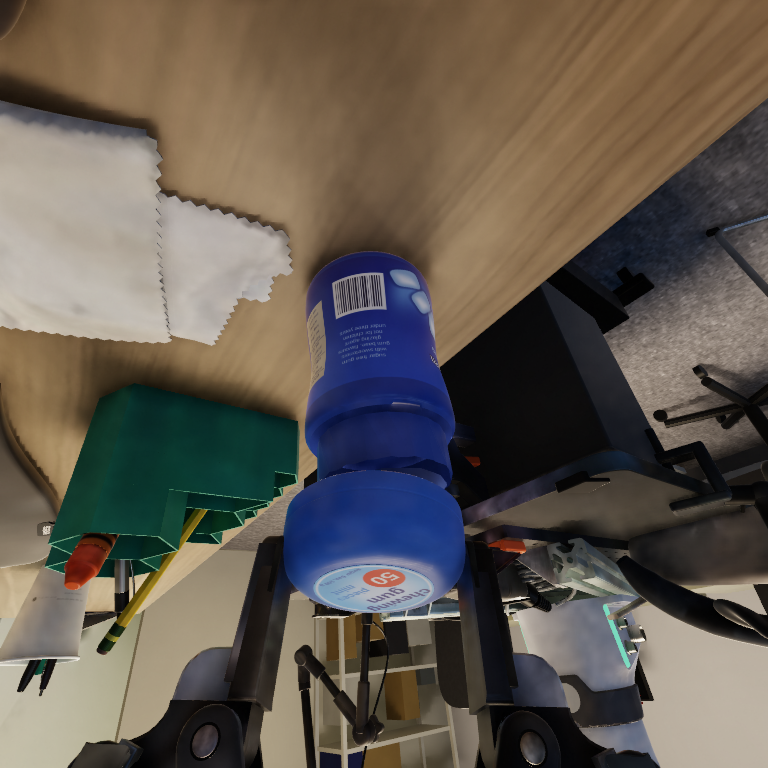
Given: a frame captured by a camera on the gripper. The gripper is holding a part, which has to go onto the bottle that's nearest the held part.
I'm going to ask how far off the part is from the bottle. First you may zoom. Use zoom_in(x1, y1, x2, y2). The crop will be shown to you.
zoom_in(250, 390, 520, 660)
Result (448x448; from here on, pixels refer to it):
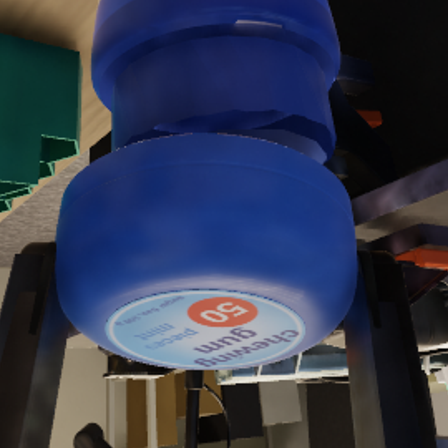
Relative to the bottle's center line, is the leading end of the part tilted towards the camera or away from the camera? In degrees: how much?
11.7° away
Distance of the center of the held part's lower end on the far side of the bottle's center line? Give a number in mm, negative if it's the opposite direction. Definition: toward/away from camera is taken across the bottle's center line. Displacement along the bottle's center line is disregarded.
-11.1
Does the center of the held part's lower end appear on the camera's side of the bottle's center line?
Yes
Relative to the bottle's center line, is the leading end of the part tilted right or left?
Right
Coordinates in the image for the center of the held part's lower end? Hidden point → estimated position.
(207, 213)
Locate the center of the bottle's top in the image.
(226, 169)
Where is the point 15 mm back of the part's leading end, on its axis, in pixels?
(206, 294)
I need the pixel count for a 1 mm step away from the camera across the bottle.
1.6
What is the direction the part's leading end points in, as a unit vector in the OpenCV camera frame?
[-0.01, -0.69, 0.72]
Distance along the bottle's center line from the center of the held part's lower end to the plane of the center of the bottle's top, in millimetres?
12.1 mm
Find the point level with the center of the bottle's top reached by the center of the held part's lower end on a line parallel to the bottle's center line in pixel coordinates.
(202, 152)
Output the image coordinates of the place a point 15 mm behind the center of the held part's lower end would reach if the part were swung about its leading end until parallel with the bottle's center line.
(213, 299)
